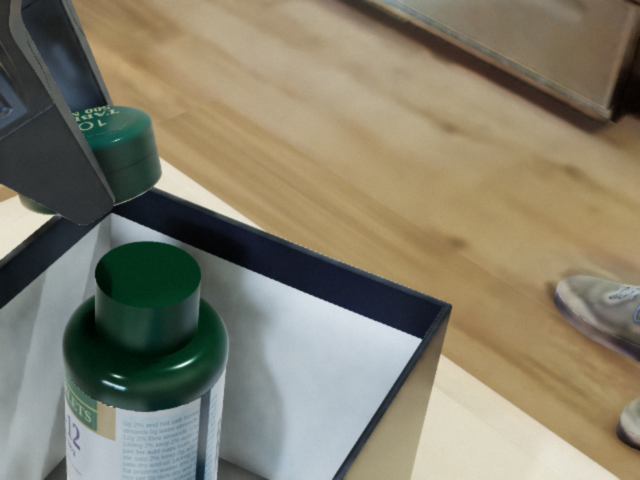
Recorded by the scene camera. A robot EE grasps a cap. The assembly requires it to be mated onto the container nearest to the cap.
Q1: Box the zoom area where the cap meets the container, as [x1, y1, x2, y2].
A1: [0, 60, 350, 410]
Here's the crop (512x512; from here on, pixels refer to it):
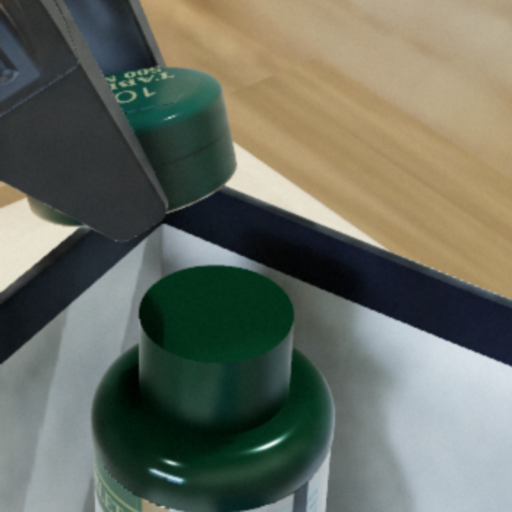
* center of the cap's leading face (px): [135, 187]
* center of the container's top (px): [216, 312]
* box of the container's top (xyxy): [138, 264, 293, 363]
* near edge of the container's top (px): [217, 363]
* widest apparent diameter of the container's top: 155 px
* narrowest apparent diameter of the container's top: 98 px
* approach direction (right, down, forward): [-0.11, 0.79, 0.61]
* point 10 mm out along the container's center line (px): [218, 273]
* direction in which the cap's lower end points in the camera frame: [0.15, 0.91, 0.39]
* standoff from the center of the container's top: 30.5 mm
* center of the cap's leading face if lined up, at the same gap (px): [220, 189]
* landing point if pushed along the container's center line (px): [135, 311]
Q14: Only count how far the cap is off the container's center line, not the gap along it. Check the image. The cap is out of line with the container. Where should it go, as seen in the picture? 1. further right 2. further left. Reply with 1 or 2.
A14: 1
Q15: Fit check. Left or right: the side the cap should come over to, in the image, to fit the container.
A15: Right
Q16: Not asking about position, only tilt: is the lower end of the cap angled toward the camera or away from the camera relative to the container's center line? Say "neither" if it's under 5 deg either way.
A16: toward
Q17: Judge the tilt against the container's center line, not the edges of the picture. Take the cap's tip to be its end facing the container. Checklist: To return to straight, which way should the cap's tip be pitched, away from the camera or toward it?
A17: The tip should be pitched 17° away from the camera.
